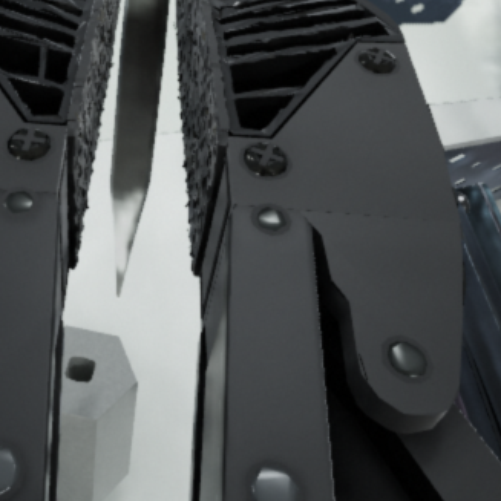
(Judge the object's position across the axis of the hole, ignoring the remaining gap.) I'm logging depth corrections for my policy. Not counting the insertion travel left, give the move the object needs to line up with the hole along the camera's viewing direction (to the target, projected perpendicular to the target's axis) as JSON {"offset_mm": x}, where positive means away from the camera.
{"offset_mm": -2.3}
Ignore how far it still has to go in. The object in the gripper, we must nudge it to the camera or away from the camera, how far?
To the camera, 2.3 mm.
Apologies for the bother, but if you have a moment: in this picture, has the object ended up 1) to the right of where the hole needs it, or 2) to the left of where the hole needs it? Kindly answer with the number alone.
1
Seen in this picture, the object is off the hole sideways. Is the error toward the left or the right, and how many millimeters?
Toward the right, 10.1 mm
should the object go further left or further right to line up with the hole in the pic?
further left
